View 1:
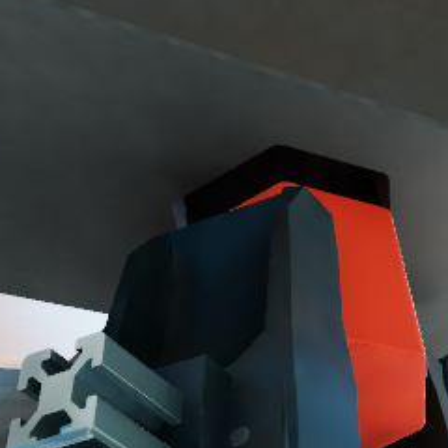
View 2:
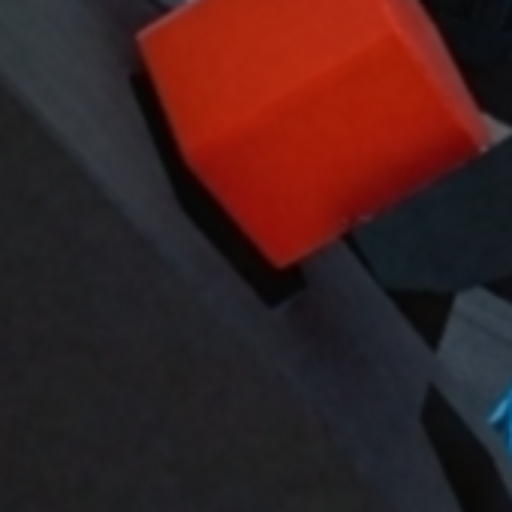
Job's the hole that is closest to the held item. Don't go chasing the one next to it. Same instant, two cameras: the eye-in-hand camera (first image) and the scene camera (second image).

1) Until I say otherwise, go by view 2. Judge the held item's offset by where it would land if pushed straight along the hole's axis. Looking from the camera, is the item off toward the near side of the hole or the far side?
Far side
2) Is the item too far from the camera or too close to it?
Too far from the camera, by 2.2 mm.
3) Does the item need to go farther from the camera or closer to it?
Closer to the camera, by 2.2 mm.
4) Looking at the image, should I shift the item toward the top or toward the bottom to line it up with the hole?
Shift it toward the bottom of the image.
